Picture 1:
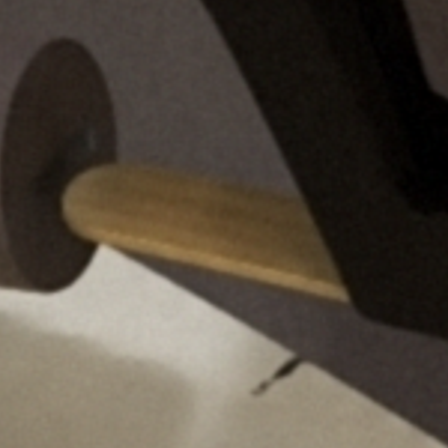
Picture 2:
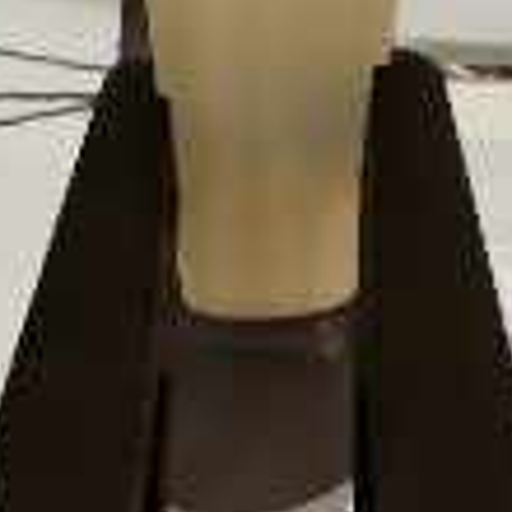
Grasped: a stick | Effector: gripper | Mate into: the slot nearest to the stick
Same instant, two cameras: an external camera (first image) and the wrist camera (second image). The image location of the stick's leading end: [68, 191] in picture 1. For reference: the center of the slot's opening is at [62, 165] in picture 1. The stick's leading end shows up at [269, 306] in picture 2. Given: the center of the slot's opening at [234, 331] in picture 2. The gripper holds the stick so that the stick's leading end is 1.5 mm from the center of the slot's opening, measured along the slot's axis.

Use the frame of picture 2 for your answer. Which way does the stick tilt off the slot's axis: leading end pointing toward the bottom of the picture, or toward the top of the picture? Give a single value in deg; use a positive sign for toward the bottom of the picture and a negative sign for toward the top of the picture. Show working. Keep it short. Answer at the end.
Leading end at [269, 306]
50 mm back along its center line: [270, 41]
If it were straight, that would be at [267, 153]
The difference has a component of 113.0 px toward the top of the picture
At about 19.48 px/mm, that's 113.0 / 19.48 = 5.8 mm
Its rear end leans asin(5.8 / 50) = 7° that way, so its leading end points toward the bottom of the picture
Answer: +7
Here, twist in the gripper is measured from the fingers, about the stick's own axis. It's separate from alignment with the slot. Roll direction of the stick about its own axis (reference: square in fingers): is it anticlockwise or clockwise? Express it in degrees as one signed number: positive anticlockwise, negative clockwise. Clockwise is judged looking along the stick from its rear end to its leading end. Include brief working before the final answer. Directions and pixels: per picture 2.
Across its leading end, its midline runs from [212, 310] to [325, 303]
Square in the fingers, that would run from [212, 304] to [325, 308]
So it's rolled about 6° anticlockwise
Answer: +6
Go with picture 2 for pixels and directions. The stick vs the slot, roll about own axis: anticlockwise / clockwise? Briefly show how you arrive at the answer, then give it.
Across its leading end, its midline runs from [212, 310] to [325, 303]
Matched to the slot, that would run from [212, 304] to [325, 309]
So it's rolled about 7° anticlockwise
Answer: anticlockwise
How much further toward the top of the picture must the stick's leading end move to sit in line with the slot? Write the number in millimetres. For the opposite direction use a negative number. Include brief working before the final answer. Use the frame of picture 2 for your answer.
Leading end at [269, 306], slot at [234, 331]
Gap along the axis ≈ 1.5 mm
Pushed straight in, it lands at [269, 310]
Its miss has a component of 21.5 px toward the top of the picture
Scale that way ≈ 13.73 px/mm
Offset = 21.5 / 13.73 = 1.6 mm
Answer: -1.6
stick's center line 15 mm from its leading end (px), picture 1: [202, 220]
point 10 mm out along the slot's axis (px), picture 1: [149, 173]
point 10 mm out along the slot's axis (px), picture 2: [231, 310]
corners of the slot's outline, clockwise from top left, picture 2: [146, 309], [323, 317], [322, 352], [144, 343]
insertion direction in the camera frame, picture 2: [-0.05, 0.32, 0.95]
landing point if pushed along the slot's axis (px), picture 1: [55, 190]
